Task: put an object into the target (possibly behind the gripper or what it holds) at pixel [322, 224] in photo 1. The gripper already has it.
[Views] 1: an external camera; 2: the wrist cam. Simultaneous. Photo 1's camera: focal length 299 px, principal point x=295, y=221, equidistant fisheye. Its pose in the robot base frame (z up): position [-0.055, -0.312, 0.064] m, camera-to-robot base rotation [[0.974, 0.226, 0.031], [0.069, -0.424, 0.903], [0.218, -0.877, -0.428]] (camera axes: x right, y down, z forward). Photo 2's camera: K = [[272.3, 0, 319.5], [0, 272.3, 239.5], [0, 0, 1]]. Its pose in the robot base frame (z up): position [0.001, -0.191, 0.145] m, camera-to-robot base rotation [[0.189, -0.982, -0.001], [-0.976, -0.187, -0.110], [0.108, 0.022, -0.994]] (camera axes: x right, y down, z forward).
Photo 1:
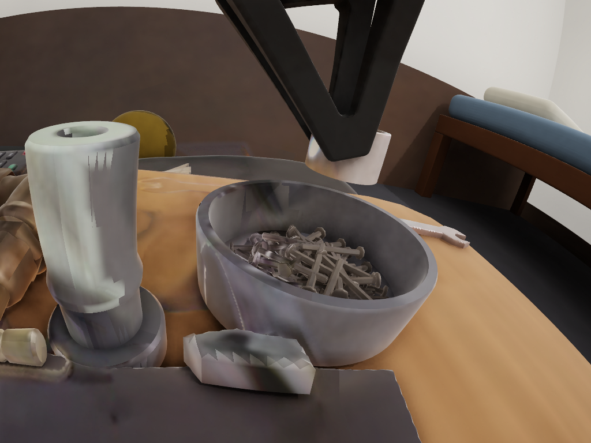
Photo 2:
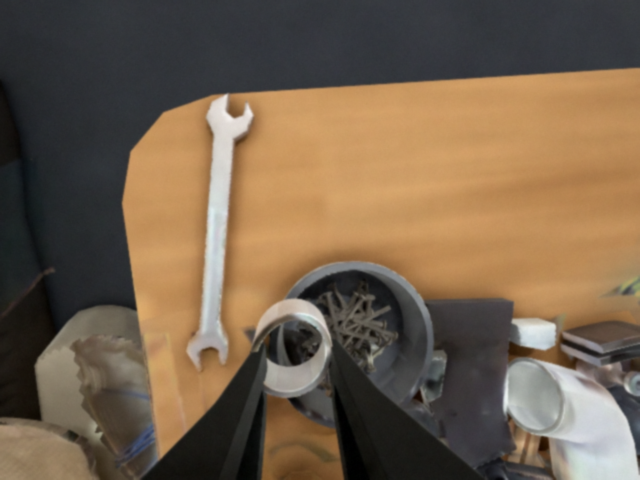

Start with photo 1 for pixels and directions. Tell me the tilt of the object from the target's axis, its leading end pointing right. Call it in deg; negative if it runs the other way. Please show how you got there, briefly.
Leading end at x=341, y=171
10 mm back along its center line: x=347, y=146
If it were straight, that would be at x=347, y=147
The difference has a component of 0.5 px left
At about 2.61 px/mm, that's 0.5 / 2.61 = 0.2 mm
Its back end leans asin(0.2 / 10) = 1° that way, so its leading end points right
=> 1
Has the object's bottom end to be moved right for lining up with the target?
No
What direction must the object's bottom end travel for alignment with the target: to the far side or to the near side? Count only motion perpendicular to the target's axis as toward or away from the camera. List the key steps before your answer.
Photo 1: leading end at x=341, y=171, target at x=322, y=224
Photo 2: leading end at x=291, y=334, target at x=353, y=346
Let g be the gap along the axis, d the offset away from photo 1's camera, and s the offset to the right in photo 1
s ≈ 0.9 mm
In photo 1 it looks 22.1 mm out along the axis: 0.91 g + 0.41 d = 22.1
In photo 2 it looks -16.1 mm out along the axis: 0.44 g - 0.67 d - 0.6 s = -16.1
Solving: g = 10.7 mm, d = 30.2 mm
=> Near side
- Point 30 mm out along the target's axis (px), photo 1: x=349, y=130
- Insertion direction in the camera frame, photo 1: [-0.22, 0.88, 0.43]
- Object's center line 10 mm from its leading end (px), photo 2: x=291, y=344
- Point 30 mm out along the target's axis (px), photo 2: x=374, y=382
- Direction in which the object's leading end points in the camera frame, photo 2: [-0.10, -0.04, 0.99]
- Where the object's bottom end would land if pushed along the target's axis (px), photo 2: x=291, y=325
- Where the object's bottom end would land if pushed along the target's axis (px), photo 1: x=334, y=195
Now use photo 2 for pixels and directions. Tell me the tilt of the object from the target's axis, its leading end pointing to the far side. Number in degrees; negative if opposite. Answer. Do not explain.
-1
